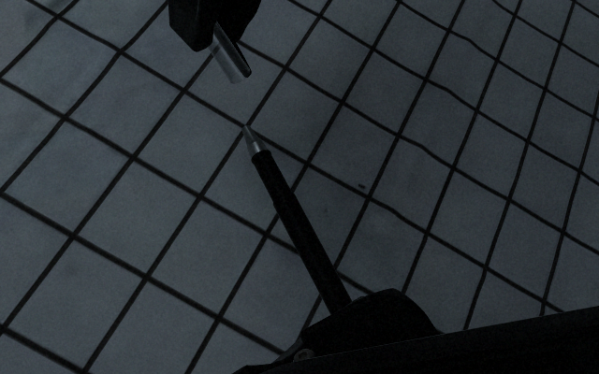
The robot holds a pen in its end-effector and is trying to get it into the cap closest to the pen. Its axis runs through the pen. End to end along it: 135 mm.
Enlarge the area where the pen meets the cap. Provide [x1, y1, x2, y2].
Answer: [140, 0, 320, 180]
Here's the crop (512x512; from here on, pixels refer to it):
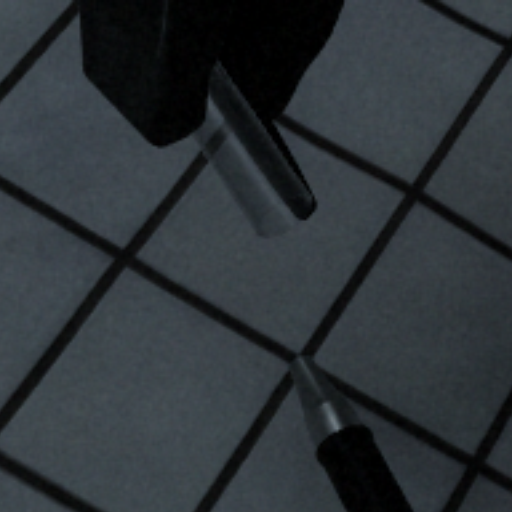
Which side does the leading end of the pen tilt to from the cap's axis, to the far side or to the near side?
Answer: Far side
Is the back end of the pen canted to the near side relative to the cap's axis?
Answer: Yes
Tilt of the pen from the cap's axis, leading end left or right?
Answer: Right
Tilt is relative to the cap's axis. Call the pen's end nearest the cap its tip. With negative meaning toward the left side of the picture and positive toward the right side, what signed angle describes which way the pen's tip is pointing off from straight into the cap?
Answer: +4°
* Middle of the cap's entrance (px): (284, 216)
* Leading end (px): (299, 361)
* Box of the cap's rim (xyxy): [258, 196, 311, 236]
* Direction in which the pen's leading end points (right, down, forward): [-0.44, -0.80, 0.40]
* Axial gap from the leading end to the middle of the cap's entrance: 20.5 mm
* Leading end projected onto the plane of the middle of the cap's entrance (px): (227, 251)
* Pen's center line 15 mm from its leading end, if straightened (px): (354, 445)
